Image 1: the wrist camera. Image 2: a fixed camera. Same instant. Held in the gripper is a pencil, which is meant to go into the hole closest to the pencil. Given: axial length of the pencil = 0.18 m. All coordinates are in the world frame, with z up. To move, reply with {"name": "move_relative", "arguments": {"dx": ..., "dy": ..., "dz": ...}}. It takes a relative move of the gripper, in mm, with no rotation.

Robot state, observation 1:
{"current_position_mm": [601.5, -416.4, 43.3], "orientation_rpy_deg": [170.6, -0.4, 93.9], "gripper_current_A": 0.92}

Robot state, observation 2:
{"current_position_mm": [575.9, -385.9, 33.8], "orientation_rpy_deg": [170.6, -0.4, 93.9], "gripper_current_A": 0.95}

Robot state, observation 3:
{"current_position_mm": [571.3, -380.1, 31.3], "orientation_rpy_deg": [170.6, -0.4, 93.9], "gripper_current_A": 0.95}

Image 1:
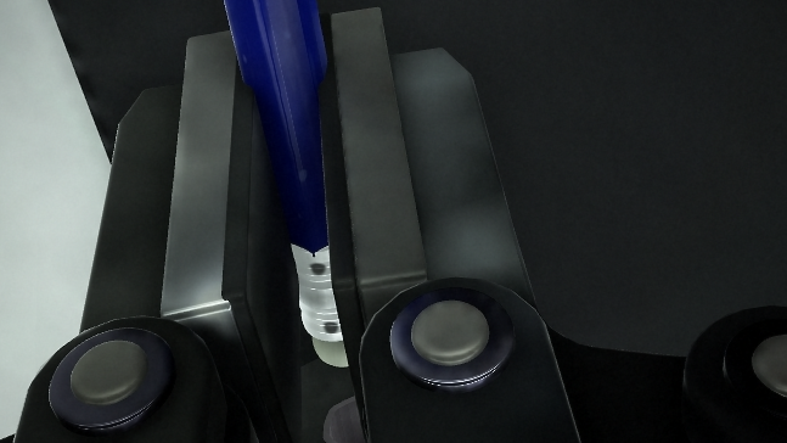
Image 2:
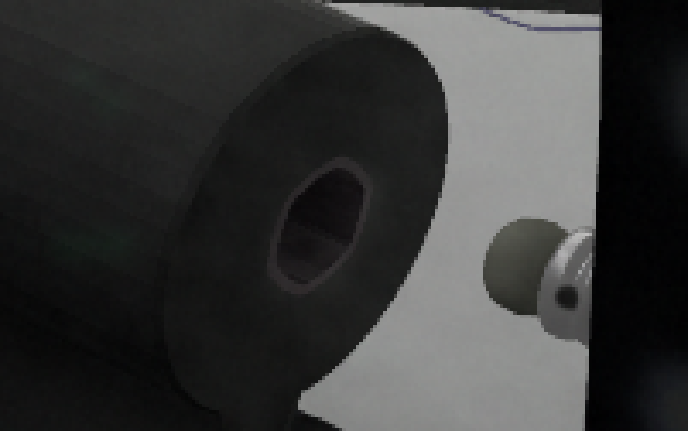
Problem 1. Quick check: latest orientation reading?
[170.6, -0.4, 93.9]
